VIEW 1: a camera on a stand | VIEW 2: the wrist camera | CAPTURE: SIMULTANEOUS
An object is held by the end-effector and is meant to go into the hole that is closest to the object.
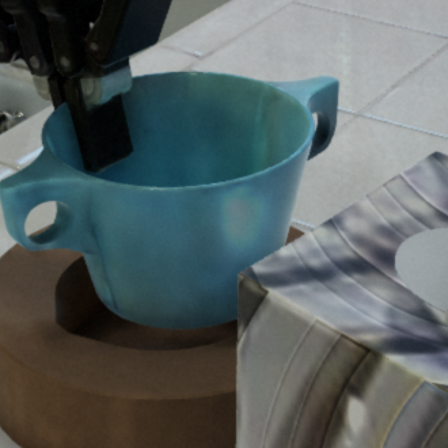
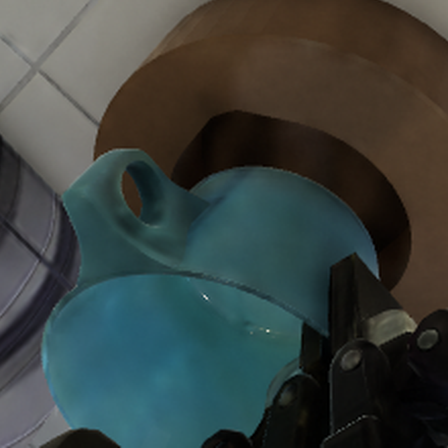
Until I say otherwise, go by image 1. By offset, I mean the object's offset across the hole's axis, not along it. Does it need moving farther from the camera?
Yes.
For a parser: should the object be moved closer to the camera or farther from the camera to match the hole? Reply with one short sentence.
It should be moved farther from the camera.
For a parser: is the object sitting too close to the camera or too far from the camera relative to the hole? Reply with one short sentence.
It is too close to the camera.
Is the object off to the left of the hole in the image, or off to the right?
It's off to the right.
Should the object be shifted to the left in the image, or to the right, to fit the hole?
It should be shifted to the left.
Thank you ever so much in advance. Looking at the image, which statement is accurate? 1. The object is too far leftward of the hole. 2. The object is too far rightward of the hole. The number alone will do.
2
